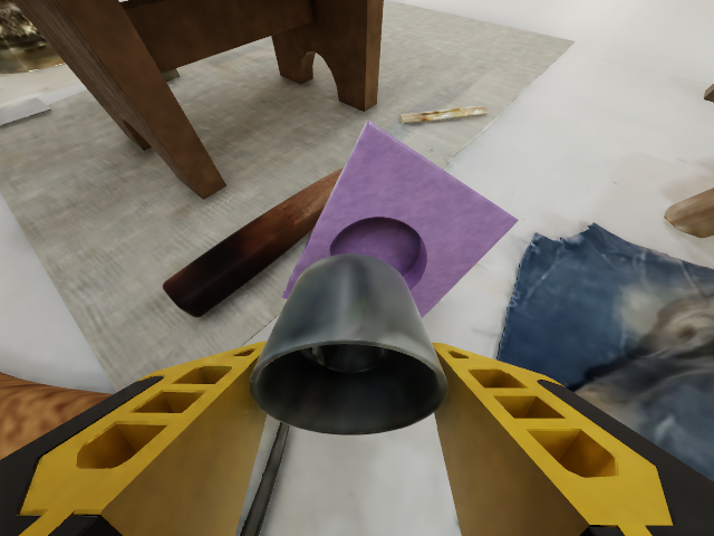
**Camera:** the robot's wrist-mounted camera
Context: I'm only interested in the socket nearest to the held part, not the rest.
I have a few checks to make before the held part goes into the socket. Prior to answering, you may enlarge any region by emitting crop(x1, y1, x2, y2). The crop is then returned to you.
crop(170, 100, 490, 420)
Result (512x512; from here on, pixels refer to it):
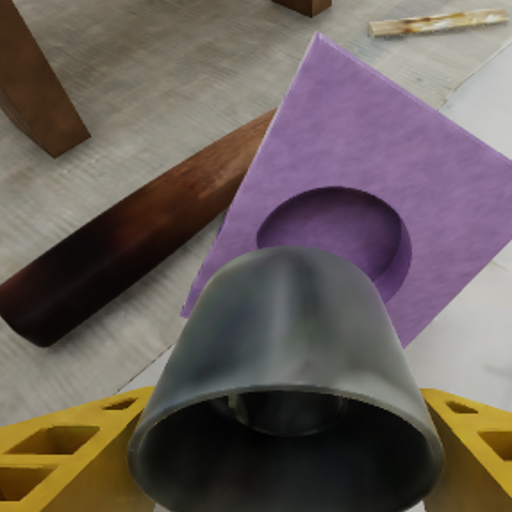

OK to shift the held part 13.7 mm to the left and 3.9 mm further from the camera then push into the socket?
Not yet. That move goes the wrong way. Swing the held part's back end 4 degrees nearer to the camera, pivoting on its leading end. Shift the held part 13.7 mm to the right and 3.9 mm further from the camera. Then push it straight in.
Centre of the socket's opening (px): (331, 262)
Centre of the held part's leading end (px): (290, 318)
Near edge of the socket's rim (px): (330, 186)
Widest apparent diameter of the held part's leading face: 182 px
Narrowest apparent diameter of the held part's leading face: 131 px
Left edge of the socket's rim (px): (252, 266)
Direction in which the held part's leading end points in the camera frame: [0.00, -0.60, 0.80]
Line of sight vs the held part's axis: 45 degrees
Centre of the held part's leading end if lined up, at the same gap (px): (339, 326)
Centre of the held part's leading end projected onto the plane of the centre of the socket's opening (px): (293, 255)
